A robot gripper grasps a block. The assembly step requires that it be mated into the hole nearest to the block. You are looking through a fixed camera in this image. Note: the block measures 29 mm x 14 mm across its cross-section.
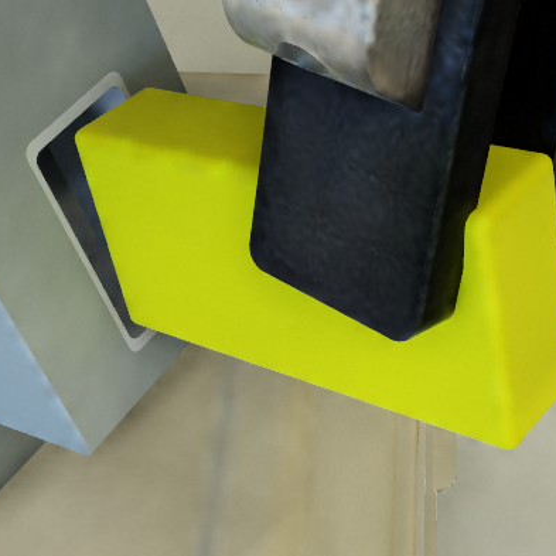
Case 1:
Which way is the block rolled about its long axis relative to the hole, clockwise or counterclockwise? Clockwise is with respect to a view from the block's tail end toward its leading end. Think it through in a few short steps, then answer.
Across its leading end, its midline runs from (108, 106) to (164, 297)
Matched to the hole, that would run from (96, 115) to (174, 288)
So it's rolled about 9° clockwise
Final answer: Clockwise

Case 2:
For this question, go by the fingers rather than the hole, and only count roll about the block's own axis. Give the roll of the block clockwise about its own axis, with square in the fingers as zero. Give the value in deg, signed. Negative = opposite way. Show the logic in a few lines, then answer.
Across its leading end, its midline runs from (108, 106) to (164, 297)
Square in the fingers, that would run from (129, 97) to (144, 309)
So it's rolled about 15° counterclockwise
Final answer: -15

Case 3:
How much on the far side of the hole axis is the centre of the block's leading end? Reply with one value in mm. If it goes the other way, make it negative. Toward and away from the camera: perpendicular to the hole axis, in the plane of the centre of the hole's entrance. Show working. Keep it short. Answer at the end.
Leading end at (137, 206), hole at (125, 215)
Gap along the axis ≈ 2.3 mm
Pushed straight in, it lands at (125, 204)
Its miss has a component of 2.3 px closer to the camera
Scale that way ≈ 5.52 px/mm
Offset = 2.3 / 5.52 = 0.4 mm
Final answer: -0.4

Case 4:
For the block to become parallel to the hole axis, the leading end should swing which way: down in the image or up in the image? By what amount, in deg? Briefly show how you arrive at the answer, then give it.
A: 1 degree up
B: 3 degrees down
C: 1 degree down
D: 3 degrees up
Leading end at (137, 206)
50 mm back along its center line: (463, 290)
If it were straight, that would be at (466, 261)
The difference has a component of 29.0 px down in the image
At about 9.51 px/mm, that's 29.0 / 9.51 = 3.0 mm
Its tail end leans asin(3.0 / 50) = 3° that way, so its leading end points up in the image
Final answer: B

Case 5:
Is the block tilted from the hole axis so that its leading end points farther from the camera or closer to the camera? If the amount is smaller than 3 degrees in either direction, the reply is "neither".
neither

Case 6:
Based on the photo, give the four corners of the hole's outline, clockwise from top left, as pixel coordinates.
(32, 157), (117, 81), (204, 265), (133, 343)

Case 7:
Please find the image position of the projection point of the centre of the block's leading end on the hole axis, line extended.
(137, 217)
